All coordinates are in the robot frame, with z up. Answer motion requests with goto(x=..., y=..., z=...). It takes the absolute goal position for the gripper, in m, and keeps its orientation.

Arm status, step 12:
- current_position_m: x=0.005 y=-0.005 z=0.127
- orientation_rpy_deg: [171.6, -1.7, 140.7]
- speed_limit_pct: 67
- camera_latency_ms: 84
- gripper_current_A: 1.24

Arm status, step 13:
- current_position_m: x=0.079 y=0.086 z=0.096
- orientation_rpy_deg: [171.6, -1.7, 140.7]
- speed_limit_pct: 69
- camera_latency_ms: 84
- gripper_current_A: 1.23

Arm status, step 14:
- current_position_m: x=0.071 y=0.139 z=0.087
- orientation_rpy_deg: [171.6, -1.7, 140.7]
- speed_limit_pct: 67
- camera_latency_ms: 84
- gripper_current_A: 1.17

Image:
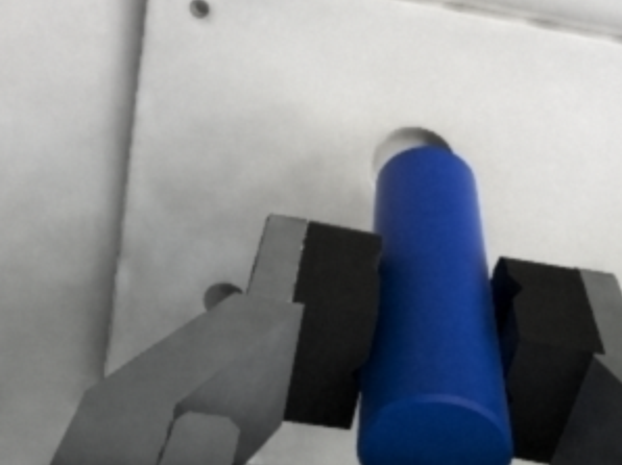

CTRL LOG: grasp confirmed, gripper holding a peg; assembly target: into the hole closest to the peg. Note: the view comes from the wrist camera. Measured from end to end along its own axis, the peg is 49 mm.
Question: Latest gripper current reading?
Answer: 1.17 A

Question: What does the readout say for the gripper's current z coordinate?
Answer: 0.087 m
